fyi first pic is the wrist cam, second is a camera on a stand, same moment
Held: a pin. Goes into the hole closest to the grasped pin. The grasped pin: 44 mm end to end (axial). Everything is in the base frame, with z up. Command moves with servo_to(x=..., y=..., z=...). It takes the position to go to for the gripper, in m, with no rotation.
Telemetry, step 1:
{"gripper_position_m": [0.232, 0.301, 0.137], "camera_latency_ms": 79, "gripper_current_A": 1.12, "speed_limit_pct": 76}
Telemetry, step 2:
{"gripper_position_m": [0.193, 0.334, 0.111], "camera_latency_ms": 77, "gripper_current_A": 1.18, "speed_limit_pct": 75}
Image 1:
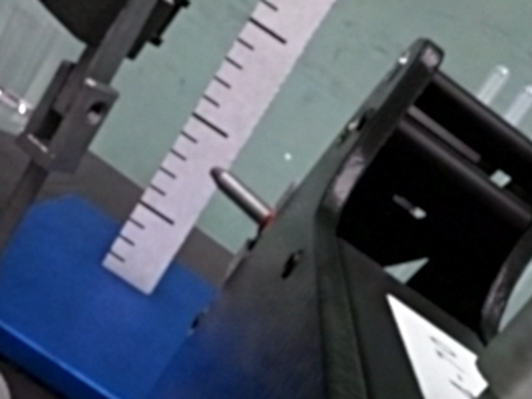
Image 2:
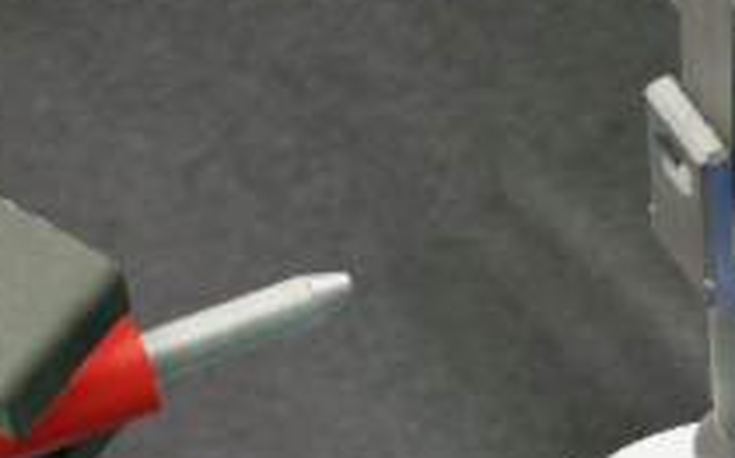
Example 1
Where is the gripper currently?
[0.193, 0.334, 0.111]
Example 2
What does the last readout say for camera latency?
77 ms
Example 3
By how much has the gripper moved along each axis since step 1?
[-0.039, 0.033, -0.026]
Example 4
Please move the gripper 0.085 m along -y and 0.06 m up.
servo_to(x=0.193, y=0.249, z=0.171)
